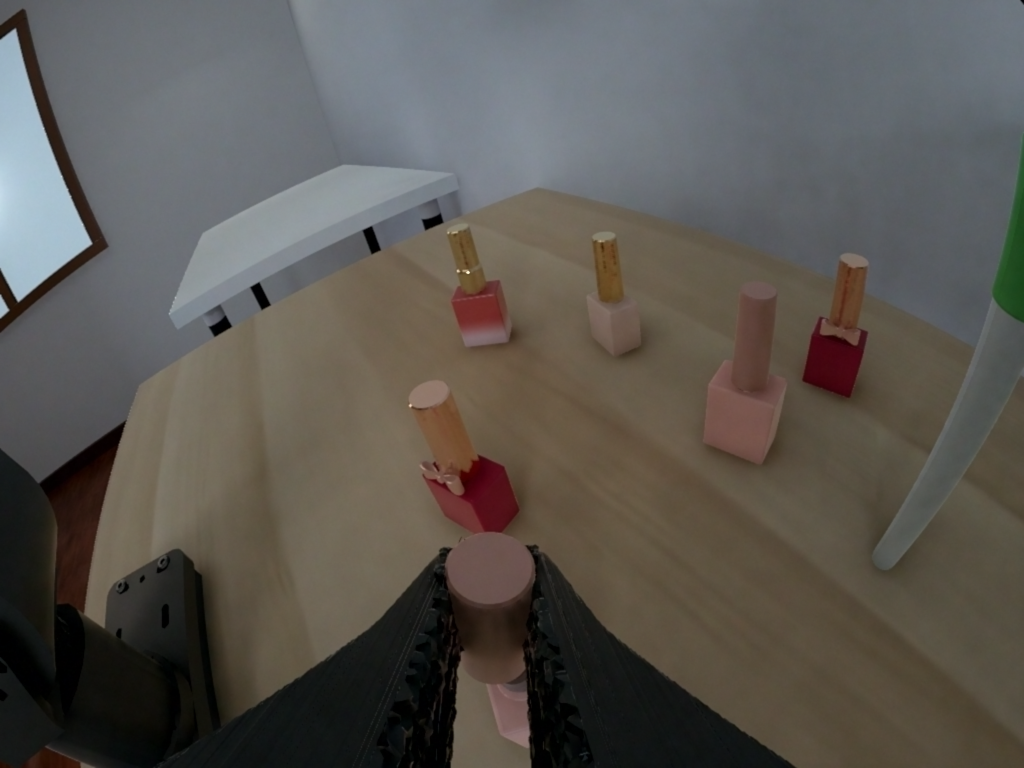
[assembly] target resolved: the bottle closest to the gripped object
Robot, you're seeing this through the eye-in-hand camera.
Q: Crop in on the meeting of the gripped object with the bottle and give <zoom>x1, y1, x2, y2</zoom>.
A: <zoom>390, 580, 570, 760</zoom>
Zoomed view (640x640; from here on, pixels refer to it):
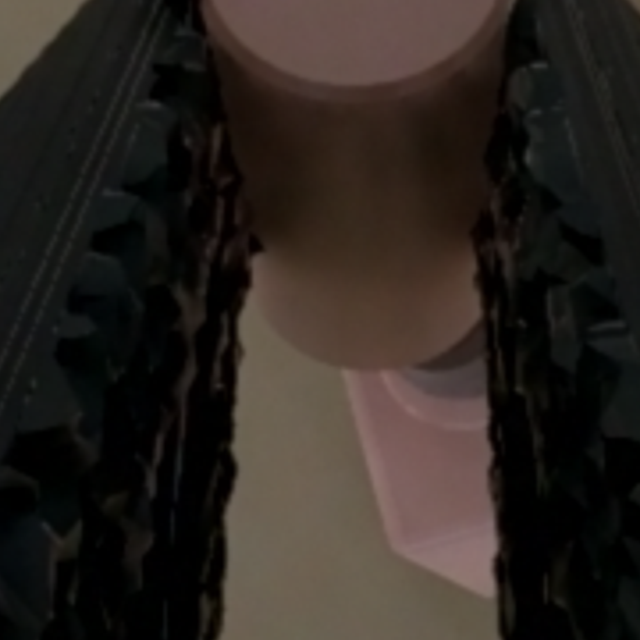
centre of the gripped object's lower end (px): (371, 257)
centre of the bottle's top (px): (438, 311)
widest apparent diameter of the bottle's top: 135 px
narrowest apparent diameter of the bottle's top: 121 px
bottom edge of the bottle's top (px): (438, 374)
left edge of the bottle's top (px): (372, 315)
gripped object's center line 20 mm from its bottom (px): (364, 149)
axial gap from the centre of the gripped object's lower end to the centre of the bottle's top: 13 mm
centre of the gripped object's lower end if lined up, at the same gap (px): (398, 263)
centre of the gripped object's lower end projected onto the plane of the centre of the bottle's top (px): (413, 306)
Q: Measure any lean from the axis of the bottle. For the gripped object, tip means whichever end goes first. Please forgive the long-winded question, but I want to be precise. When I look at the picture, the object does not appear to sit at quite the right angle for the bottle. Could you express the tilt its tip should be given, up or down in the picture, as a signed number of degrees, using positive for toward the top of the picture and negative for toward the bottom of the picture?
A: +1.6°
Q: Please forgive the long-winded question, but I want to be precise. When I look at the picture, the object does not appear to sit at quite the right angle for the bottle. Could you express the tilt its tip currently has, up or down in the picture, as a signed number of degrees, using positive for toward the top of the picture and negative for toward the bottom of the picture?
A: -1.6°
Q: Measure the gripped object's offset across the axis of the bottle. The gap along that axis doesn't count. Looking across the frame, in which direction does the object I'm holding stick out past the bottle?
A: To the left.
